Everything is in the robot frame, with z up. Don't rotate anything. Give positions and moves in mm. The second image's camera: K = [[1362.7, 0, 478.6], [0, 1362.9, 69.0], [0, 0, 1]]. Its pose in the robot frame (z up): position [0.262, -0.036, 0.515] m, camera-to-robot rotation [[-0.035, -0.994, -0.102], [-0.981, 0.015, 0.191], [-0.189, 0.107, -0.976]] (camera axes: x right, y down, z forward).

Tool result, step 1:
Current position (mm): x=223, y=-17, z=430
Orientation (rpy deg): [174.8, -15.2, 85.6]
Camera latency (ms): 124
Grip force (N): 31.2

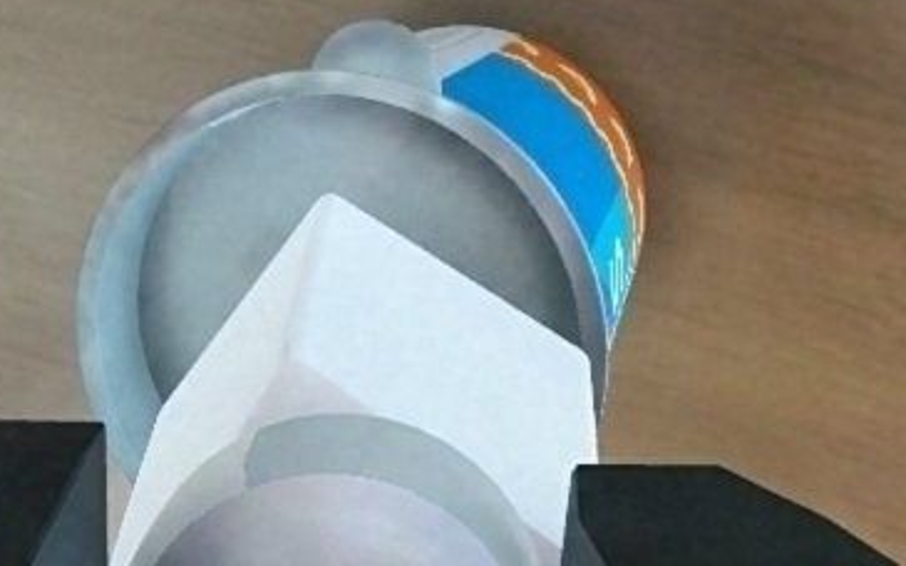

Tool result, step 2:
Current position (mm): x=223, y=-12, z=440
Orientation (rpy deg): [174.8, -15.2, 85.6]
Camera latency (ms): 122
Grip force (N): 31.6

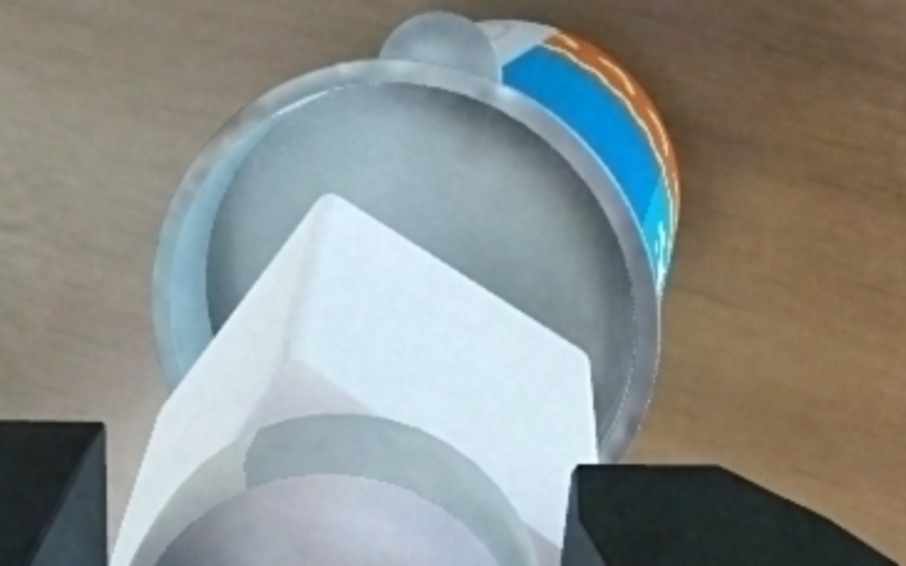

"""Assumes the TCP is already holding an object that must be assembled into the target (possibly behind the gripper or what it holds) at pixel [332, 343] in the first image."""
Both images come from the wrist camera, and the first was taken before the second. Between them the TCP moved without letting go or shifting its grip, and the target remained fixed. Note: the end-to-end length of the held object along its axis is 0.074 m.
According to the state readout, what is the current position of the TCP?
x=223, y=-12, z=440
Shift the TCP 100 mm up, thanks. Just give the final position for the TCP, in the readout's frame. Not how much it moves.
x=223, y=-12, z=540
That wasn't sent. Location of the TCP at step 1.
x=223, y=-17, z=430
